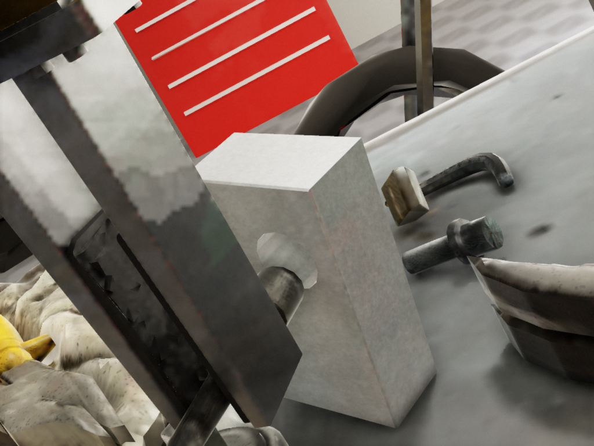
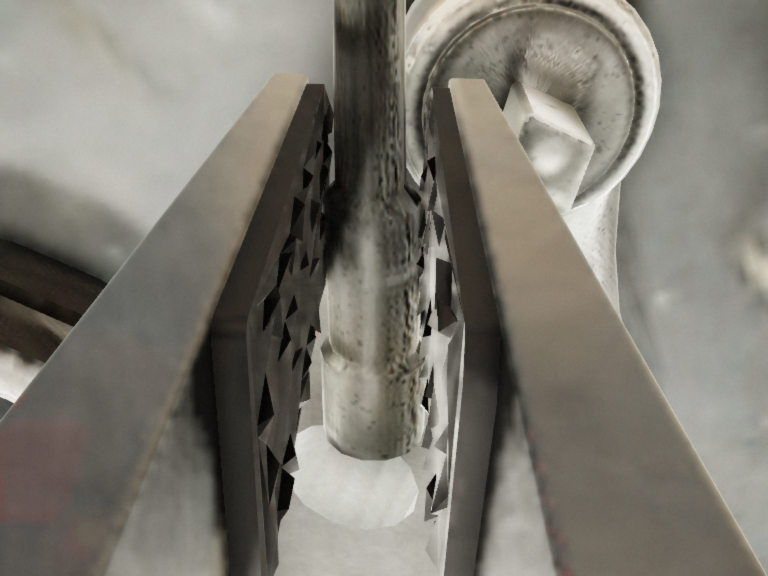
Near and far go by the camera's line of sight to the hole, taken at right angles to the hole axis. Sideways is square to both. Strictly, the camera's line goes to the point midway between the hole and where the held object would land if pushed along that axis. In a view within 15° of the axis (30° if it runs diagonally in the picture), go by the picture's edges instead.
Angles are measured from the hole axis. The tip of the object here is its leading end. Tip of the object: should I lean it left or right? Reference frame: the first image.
Right.
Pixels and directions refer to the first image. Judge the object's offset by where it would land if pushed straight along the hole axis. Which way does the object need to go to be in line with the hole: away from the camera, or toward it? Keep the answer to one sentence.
It needs to go toward the camera.
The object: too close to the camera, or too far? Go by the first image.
Too far
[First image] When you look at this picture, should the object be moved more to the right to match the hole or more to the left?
left
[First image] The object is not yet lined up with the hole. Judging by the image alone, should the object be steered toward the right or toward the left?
Toward the left
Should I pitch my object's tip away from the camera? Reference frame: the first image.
No.
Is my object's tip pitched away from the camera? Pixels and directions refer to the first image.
Yes.
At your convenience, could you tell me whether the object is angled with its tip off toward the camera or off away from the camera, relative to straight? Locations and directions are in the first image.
Away
